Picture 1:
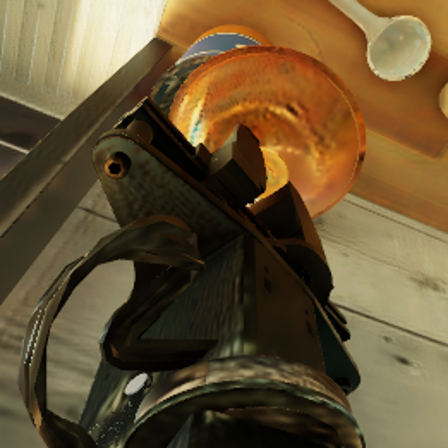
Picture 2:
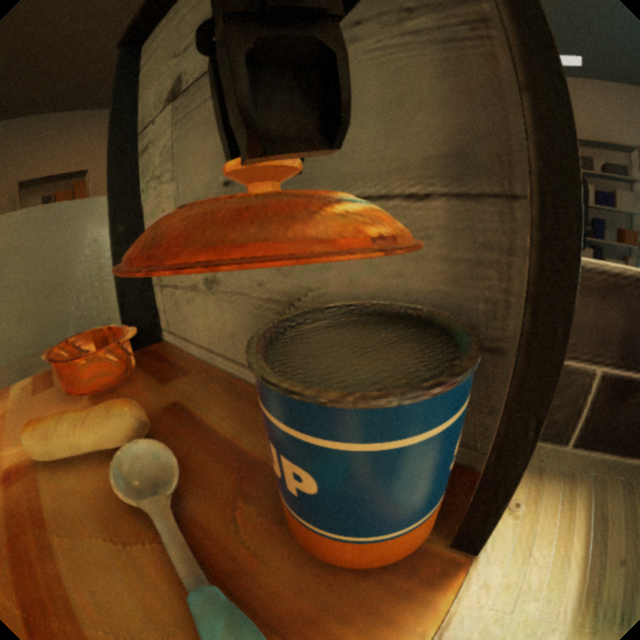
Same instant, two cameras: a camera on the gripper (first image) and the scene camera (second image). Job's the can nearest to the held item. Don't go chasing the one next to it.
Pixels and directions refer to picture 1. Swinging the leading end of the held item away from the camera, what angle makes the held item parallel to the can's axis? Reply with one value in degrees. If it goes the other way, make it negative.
+1.3
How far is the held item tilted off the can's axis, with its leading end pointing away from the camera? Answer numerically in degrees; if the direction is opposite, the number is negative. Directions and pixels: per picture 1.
-1.3
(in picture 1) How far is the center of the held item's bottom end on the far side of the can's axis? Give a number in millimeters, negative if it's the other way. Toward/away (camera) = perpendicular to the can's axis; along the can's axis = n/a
-9
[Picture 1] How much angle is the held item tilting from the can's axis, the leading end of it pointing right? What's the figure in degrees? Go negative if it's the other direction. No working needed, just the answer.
+1.0
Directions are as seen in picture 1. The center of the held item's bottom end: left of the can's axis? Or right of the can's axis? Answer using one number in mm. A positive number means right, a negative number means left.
+24
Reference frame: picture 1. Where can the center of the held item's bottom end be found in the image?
(265, 147)
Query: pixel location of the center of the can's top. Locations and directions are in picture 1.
(215, 127)
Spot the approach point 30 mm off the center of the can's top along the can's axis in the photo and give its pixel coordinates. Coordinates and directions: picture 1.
(204, 155)
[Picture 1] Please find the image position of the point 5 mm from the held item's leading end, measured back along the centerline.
(264, 152)
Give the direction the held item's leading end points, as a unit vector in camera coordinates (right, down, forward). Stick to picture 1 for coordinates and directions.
[0.08, -0.54, 0.84]
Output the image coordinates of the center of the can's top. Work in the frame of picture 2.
(363, 332)
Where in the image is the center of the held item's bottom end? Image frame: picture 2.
(267, 247)
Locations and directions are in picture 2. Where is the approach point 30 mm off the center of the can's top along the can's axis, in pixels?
(359, 225)
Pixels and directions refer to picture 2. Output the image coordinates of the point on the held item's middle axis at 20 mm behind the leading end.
(262, 176)
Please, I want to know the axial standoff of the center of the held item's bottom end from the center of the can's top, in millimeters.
26 mm
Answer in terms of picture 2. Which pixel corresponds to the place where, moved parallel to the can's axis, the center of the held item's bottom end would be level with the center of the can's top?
(276, 332)
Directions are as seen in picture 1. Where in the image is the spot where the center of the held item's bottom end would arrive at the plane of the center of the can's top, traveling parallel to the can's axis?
(268, 123)
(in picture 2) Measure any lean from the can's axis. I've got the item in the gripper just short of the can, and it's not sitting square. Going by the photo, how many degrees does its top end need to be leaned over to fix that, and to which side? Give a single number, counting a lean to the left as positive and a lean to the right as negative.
1.5°
